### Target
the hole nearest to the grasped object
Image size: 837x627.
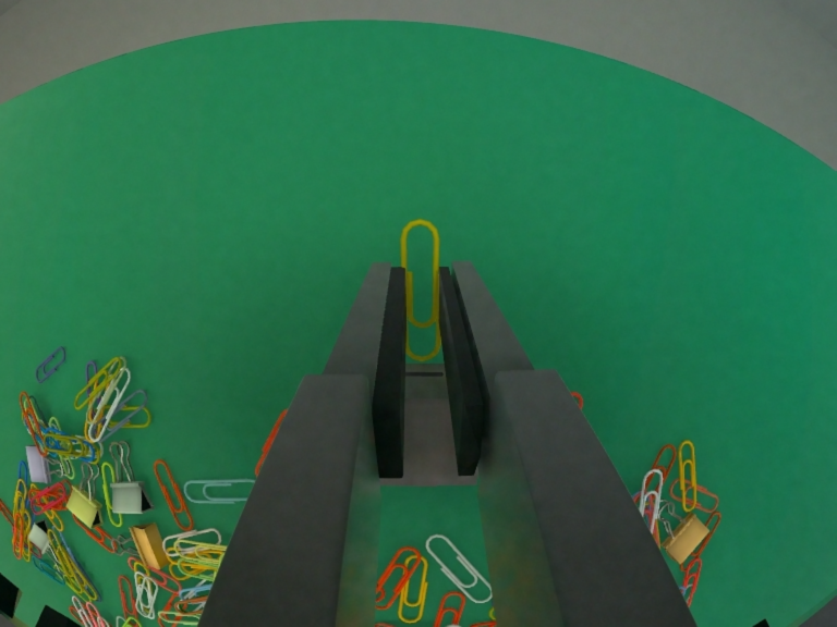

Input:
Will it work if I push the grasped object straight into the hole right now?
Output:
No. Move the grasped object 2.8 mm toward the viewer. Then slide it straight in.
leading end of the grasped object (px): [421, 361]
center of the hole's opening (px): [423, 374]
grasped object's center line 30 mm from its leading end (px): [422, 232]
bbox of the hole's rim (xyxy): [402, 371, 443, 376]
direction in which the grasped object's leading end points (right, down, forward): [0.00, 0.91, 0.41]
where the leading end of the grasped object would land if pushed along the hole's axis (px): [421, 367]
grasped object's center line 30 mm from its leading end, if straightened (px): [423, 232]
